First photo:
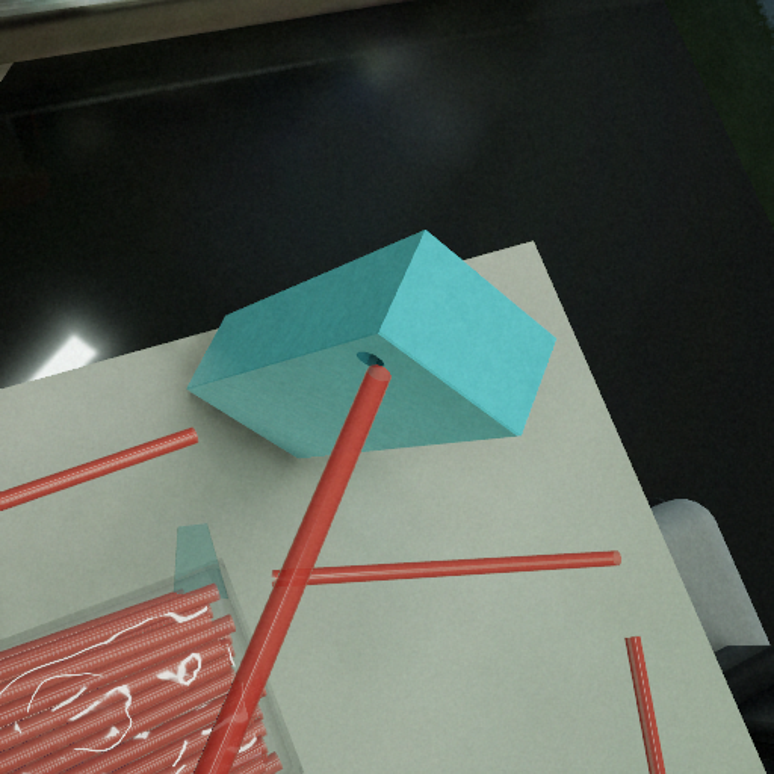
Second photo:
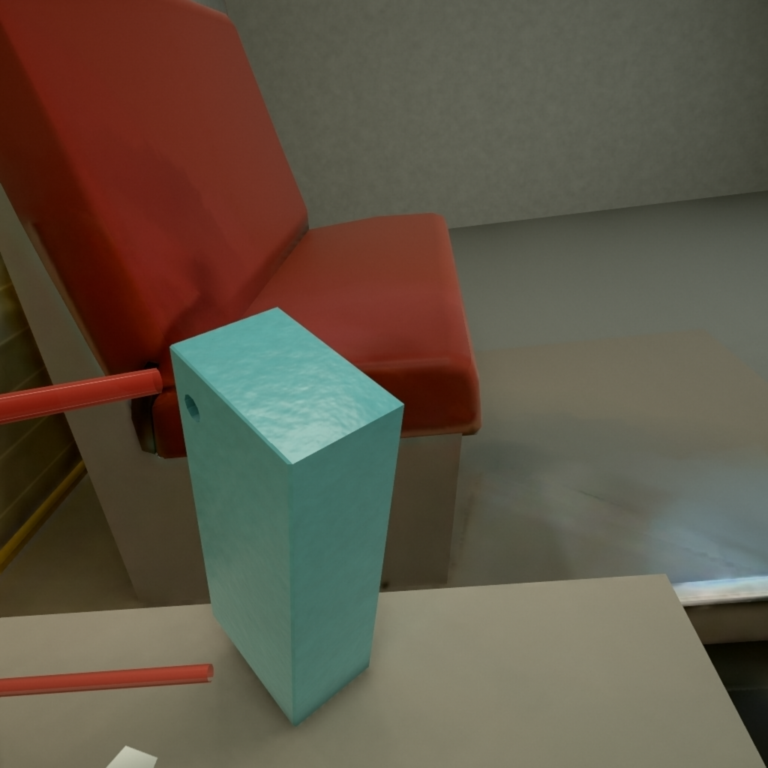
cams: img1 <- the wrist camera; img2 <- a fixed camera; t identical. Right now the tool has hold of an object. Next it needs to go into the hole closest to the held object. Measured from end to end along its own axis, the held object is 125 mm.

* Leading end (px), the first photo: x=379, y=373
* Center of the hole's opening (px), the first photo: x=370, y=359
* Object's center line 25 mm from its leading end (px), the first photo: x=339, y=468
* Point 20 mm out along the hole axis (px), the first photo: x=335, y=436
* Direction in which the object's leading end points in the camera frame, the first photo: [0.32, -0.77, 0.55]
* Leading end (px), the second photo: x=157, y=380
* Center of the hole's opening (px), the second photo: x=192, y=408
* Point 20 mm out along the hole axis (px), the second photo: x=103, y=446
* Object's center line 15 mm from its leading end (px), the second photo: x=81, y=394
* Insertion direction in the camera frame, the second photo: [0.74, -0.37, 0.56]
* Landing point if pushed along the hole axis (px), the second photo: x=183, y=370
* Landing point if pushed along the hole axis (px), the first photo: x=389, y=349

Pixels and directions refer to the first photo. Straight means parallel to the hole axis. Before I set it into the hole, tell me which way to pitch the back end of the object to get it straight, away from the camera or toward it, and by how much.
Away from the camera by 11°

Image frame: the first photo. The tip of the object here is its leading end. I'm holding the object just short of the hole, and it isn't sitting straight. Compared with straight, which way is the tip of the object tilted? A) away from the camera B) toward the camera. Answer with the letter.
A

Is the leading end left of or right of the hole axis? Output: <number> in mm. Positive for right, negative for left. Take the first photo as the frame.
3.0

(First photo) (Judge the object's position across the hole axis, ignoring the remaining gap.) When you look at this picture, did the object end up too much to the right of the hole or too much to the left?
right

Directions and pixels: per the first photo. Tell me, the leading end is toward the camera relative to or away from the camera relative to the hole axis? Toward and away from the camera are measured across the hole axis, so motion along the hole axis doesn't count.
Toward

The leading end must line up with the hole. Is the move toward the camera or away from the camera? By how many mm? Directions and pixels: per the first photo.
9.4 mm away

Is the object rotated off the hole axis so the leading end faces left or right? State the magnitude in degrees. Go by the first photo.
1 deg left

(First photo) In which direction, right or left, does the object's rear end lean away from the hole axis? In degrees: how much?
1 deg right
